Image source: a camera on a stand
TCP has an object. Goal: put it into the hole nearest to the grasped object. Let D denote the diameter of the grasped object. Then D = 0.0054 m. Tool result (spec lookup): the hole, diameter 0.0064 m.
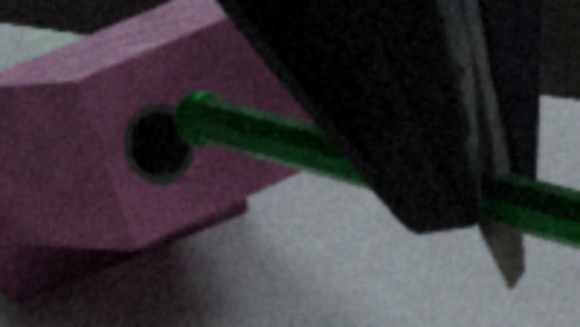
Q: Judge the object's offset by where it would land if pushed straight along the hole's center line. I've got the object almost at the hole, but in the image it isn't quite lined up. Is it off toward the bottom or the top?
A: top

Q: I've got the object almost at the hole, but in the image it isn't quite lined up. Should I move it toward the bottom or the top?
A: bottom

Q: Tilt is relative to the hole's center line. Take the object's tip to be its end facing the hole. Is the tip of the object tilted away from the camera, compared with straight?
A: No

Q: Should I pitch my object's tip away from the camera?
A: Yes.

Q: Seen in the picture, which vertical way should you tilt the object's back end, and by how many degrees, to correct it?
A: Up, 9°

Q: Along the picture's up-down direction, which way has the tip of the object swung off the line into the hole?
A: Upward

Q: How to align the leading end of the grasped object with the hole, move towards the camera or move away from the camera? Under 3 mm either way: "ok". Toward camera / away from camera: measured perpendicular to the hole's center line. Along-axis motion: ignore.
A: ok

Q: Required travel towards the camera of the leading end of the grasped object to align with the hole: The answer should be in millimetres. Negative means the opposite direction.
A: -0.5
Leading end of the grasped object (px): [187, 115]
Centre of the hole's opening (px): [160, 144]
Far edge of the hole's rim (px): [188, 143]
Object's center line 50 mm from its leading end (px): [522, 204]
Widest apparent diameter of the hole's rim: 66 px
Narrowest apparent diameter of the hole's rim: 57 px
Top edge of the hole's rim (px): [158, 111]
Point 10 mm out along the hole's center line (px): [210, 143]
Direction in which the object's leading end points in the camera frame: [-0.59, -0.22, 0.78]

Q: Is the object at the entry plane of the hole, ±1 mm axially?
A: No
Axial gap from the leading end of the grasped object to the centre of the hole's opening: 6.7 mm
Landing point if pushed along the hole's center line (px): [154, 116]
